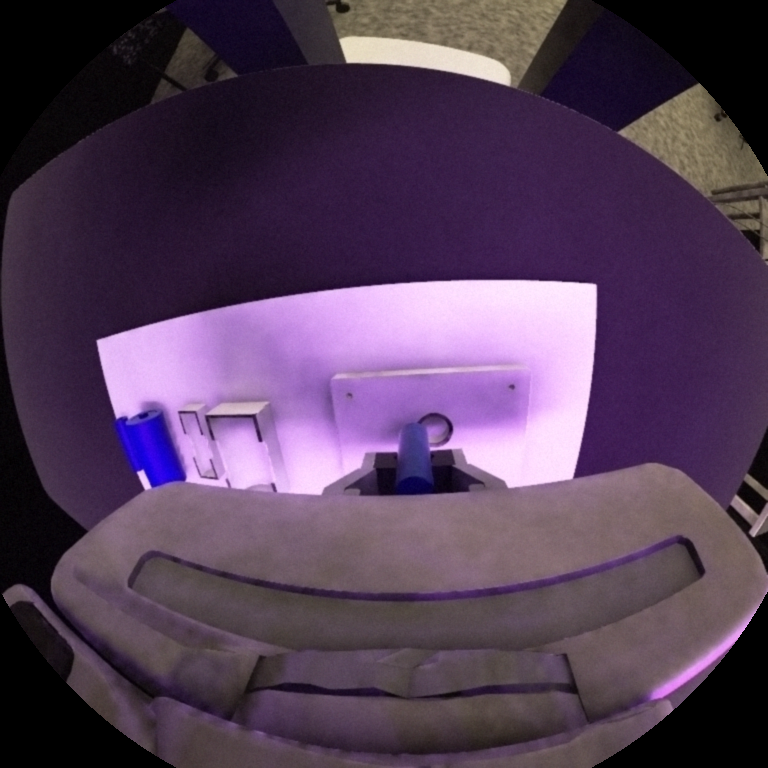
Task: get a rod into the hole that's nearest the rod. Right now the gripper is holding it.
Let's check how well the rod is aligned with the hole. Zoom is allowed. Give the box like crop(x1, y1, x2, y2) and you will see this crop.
crop(350, 370, 470, 490)
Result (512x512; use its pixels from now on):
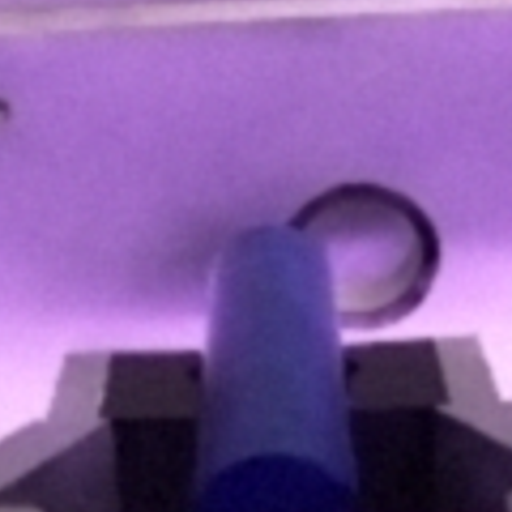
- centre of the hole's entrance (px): [358, 259]
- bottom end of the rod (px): [271, 278]
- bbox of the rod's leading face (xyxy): [209, 222, 333, 331]
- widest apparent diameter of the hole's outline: 129 px
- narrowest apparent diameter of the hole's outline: 113 px
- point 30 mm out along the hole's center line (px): [376, 379]
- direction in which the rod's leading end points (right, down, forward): [0.08, -0.31, 0.95]
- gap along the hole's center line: 9 mm
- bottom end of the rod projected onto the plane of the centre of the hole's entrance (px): [271, 247]
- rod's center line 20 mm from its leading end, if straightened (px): [273, 361]
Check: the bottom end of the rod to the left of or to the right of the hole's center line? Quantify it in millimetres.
11 mm left
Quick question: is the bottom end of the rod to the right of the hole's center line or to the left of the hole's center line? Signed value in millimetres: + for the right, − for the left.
-11
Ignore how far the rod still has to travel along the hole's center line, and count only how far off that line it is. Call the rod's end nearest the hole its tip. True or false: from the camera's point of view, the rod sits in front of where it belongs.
True
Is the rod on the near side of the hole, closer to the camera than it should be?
Yes
